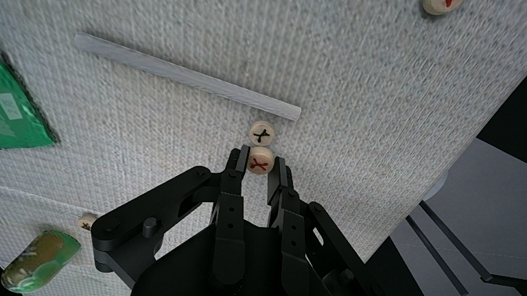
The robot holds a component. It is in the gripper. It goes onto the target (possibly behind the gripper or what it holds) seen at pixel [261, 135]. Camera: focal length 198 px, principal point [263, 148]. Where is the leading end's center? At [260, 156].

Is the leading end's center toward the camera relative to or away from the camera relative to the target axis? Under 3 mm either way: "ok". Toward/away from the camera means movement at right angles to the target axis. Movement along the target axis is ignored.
Away
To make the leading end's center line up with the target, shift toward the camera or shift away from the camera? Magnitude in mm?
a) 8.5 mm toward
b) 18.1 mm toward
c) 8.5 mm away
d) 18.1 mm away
a
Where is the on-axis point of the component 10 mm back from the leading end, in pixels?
[259, 164]
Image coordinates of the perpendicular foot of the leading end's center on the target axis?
[260, 148]
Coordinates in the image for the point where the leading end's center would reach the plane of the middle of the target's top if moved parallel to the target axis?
[261, 143]
